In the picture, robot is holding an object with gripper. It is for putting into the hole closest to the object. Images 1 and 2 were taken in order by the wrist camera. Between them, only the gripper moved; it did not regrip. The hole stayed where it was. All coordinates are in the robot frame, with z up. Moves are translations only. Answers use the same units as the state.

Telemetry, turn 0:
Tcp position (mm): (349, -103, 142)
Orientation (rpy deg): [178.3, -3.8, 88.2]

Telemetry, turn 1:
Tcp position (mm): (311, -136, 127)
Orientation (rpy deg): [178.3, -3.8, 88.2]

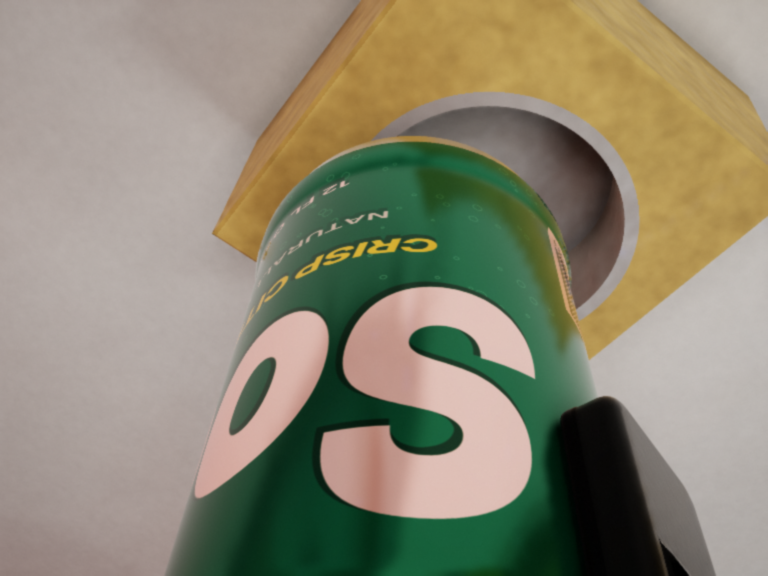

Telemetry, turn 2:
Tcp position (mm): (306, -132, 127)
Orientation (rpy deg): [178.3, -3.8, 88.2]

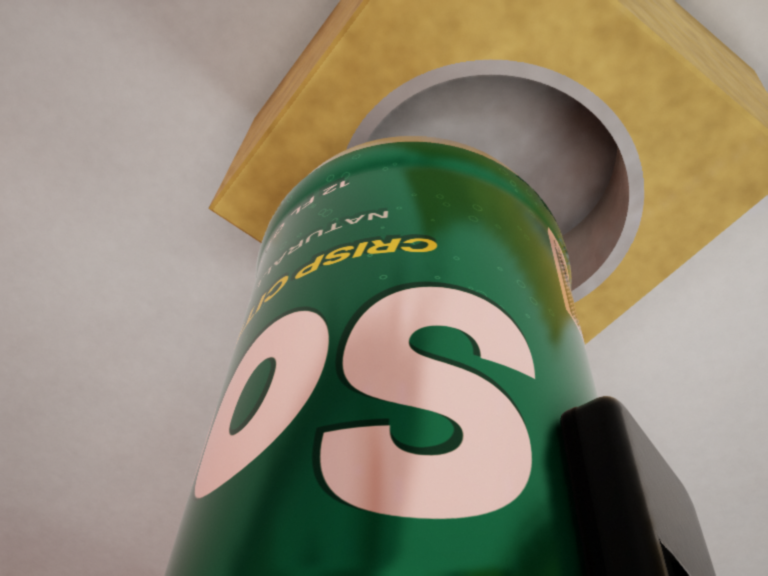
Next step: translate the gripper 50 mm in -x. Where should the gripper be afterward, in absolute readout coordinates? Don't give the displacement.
(256, -132, 127)
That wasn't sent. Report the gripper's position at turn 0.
(349, -103, 142)
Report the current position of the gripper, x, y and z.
(306, -132, 127)
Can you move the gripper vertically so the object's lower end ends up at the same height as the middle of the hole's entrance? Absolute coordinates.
(306, -132, 104)
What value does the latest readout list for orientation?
[178.3, -3.8, 88.2]
